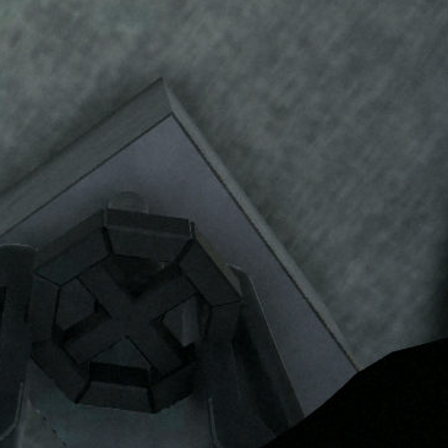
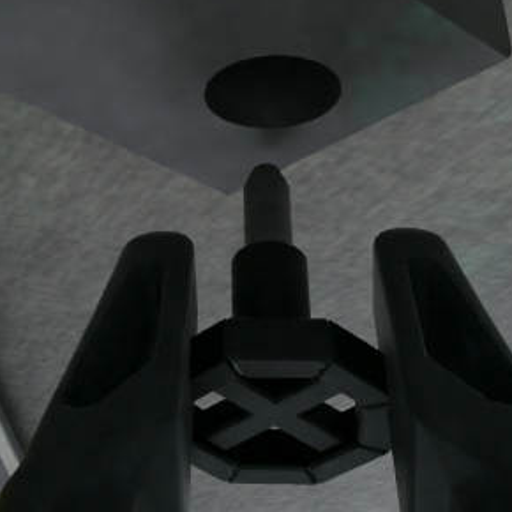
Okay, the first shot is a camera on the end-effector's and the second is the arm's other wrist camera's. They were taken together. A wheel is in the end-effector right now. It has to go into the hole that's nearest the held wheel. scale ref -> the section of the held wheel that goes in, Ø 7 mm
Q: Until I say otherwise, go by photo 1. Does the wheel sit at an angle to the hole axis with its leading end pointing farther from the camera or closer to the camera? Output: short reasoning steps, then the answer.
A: Leading end at (127, 199)
20 mm back along its center line: (129, 284)
If it were straight, that would be at (129, 247)
The difference has a component of 38.4 px farther from the camera
At about 9.6 px/mm, that's 38.4 / 9.6 = 4.0 mm
Its rear end leans asin(4.0 / 20) = 12° that way, so its leading end points closer to the camera
=> Closer

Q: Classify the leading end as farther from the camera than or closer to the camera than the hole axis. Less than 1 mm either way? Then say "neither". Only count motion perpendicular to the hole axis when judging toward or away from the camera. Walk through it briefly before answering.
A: Photo 1: leading end at (127, 199), hole at (111, 271)
Photo 2: leading end at (265, 170), hole at (272, 93)
Let g be the gap along the axis, d the offset away from photo 1's camera, and s the offset to the right in photo 1
s ≈ 2.0 mm
In photo 1 it looks -8.4 mm out along the axis: 0.3 g + 0.95 d - 0.02 s = -8.4
In photo 2 it looks 7.5 mm out along the axis: 0.85 g - 0.53 d + 0.05 s = 7.5
Solving: g = 2.7 mm, d = -9.6 mm
=> Closer
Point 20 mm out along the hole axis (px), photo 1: (110, 329)
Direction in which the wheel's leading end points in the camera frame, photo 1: [0.03, -0.47, 0.88]
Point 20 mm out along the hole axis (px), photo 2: (286, 292)
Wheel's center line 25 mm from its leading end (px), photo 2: (274, 396)
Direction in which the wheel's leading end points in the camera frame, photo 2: [0.04, -0.68, 0.73]
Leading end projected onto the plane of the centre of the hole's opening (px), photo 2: (264, 146)
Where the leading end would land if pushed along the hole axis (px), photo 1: (127, 194)

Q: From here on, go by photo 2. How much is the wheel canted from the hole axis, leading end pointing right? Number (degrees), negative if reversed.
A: 1
